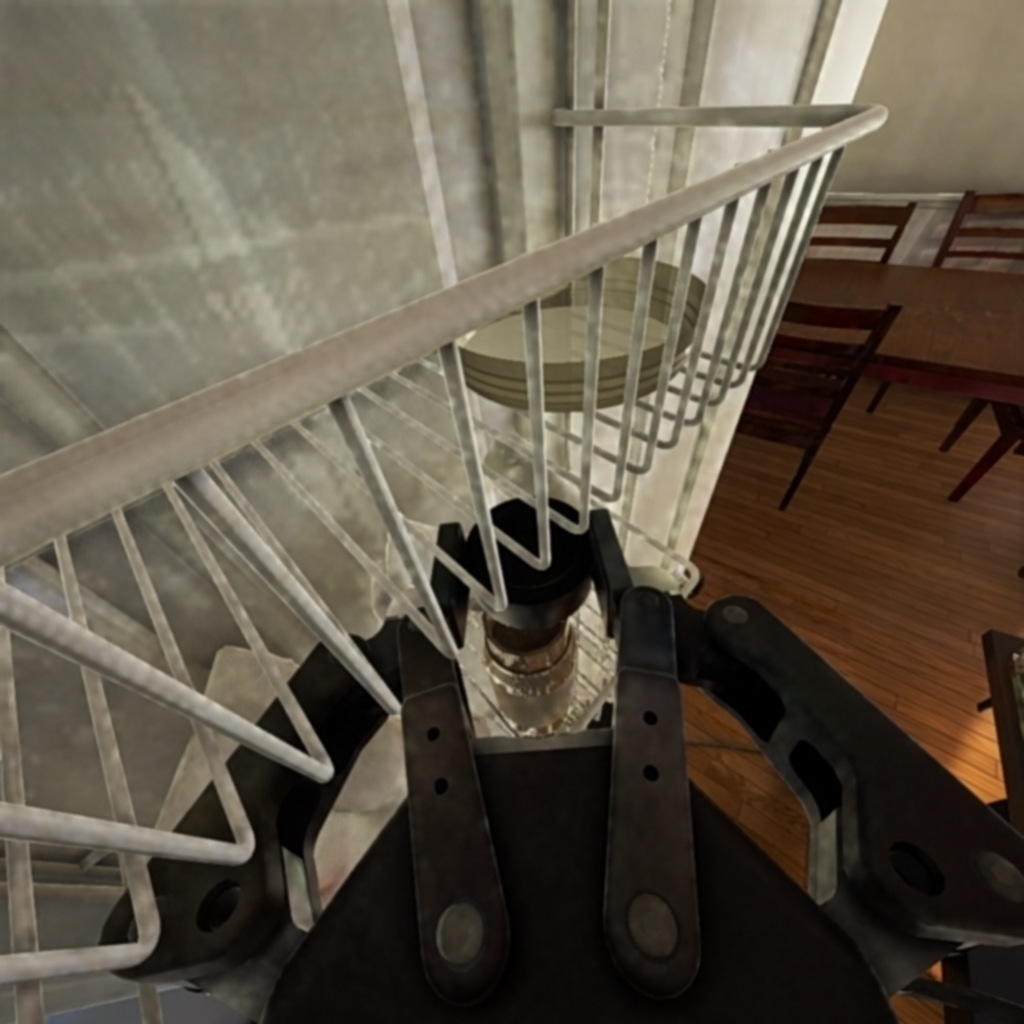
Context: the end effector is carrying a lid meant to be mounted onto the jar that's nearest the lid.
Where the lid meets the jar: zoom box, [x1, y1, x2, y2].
[400, 480, 660, 740]
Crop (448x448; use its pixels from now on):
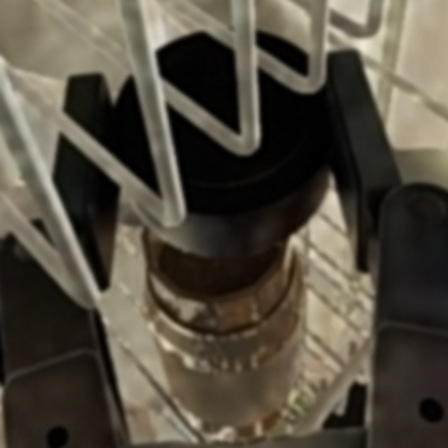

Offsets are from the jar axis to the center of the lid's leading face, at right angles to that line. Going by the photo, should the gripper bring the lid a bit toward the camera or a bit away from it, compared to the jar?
A bit away from the camera, 6 mm.

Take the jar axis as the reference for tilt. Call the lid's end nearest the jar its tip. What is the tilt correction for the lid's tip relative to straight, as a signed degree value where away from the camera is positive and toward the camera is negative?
-4°

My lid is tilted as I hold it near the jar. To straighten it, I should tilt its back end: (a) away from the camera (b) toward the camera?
a

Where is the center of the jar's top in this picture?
(214, 232)

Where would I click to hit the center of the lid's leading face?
(227, 160)

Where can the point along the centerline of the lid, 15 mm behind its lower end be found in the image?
(221, 120)

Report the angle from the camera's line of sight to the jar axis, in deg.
30°

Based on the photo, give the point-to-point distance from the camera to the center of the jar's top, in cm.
19.0 cm

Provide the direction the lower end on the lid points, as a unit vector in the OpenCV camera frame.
[0.11, 0.64, 0.76]

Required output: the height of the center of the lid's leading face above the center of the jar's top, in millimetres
39 mm

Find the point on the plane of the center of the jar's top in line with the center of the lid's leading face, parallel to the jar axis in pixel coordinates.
(238, 249)

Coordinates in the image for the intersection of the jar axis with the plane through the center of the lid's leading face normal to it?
(200, 142)
